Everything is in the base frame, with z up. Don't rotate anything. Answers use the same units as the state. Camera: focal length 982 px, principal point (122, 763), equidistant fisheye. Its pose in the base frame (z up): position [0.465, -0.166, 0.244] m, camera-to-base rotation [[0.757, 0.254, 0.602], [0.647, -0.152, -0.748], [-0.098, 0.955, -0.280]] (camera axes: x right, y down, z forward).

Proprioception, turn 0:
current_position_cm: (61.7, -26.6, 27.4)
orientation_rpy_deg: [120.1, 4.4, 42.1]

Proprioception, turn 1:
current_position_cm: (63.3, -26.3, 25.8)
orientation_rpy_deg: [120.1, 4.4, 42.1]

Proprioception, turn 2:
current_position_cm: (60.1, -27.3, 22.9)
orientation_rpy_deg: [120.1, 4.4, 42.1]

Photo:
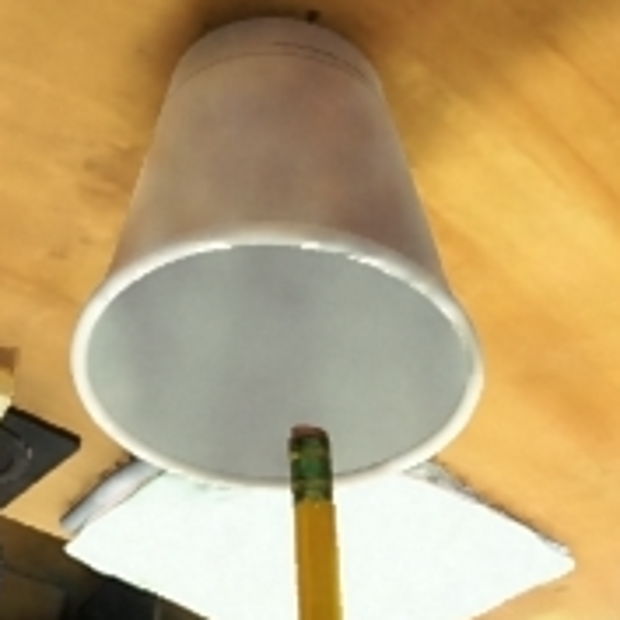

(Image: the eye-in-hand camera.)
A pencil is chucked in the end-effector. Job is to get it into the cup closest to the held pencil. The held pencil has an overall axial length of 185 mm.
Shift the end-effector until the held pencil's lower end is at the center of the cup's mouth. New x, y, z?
(60.0, -28.1, 21.5)
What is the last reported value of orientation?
[120.1, 4.4, 42.1]
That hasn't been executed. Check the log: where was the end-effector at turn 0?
(61.7, -26.6, 27.4)
